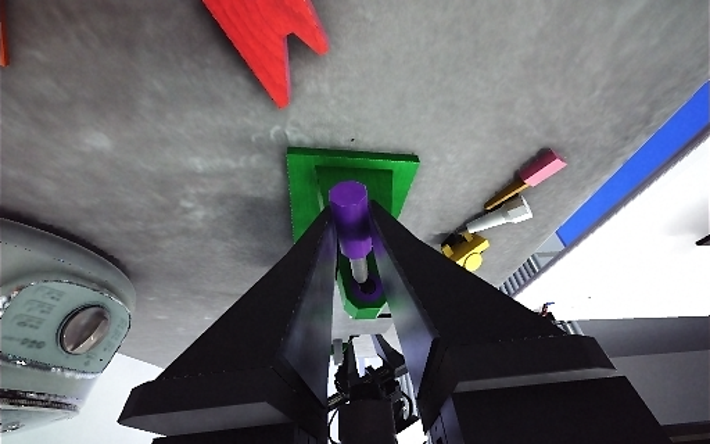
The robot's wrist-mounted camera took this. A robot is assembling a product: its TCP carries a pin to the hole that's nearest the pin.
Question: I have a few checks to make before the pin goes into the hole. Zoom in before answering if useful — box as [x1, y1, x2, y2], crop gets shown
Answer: [270, 180, 410, 320]
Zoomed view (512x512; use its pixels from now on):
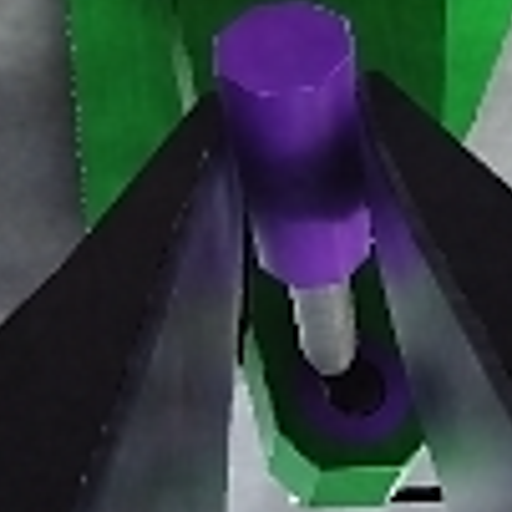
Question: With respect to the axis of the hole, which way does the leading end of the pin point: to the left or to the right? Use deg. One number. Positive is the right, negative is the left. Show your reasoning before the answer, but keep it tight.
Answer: Leading end at (331,358)
50 mm back along its center line: (296,131)
If it were straight, that would be at (391,144)
The difference has a component of 95.3 px to the left
At about 8.99 px/mm, that's 95.3 / 8.99 = 10.6 mm
Its tail end leans asin(10.6 / 50) = 12° that way, so its leading end points to the right
Final answer: 12
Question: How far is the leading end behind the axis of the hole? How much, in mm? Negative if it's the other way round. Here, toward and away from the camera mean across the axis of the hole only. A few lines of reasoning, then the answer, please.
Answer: Leading end at (331,358), hole at (353,386)
Gap along the axis ≈ 4.3 mm
Pushed straight in, it lands at (328,371)
Its miss has a component of 6.5 px away from the viewer
Scale that way ≈ 5.92 px/mm
Offset = 6.5 / 5.92 = 1.1 mm
Final answer: 1.1
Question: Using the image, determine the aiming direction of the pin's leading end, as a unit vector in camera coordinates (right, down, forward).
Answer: [0.10, 0.67, 0.74]
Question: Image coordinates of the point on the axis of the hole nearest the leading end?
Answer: (357,373)
